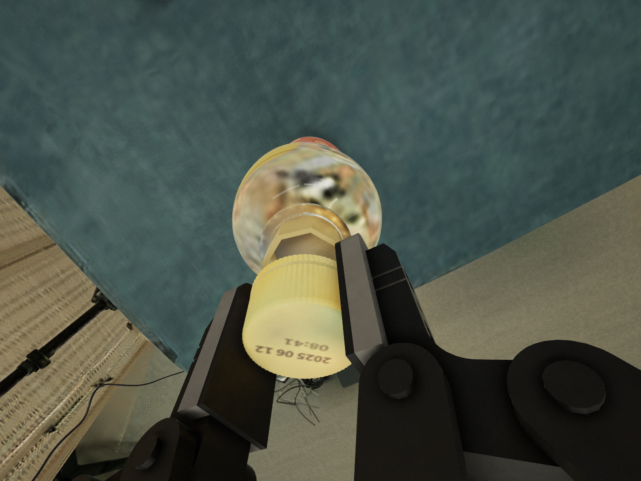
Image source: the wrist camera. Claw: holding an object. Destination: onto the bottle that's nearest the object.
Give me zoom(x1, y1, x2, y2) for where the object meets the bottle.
zoom(210, 180, 400, 370)
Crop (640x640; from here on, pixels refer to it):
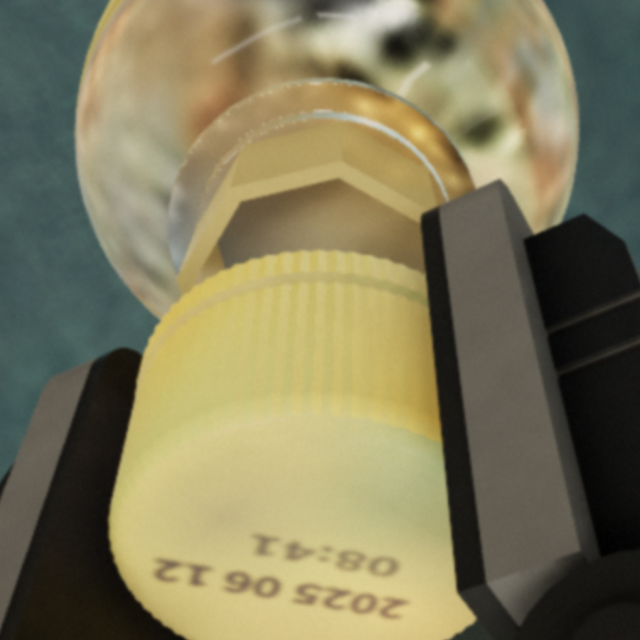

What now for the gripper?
Swing the object's rear end 14° closer to the camera, pivoting on its leading end. Move the object 6.2 mm closer to the camera. Then guide it straight on.

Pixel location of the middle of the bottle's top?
(321, 297)

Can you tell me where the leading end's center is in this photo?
(322, 392)

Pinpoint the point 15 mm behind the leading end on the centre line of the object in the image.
(317, 540)

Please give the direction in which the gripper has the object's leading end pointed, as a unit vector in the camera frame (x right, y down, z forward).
[-0.01, -0.56, 0.83]

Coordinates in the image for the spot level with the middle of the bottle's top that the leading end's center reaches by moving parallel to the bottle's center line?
(324, 359)

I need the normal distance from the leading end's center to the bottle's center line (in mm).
6.2 mm
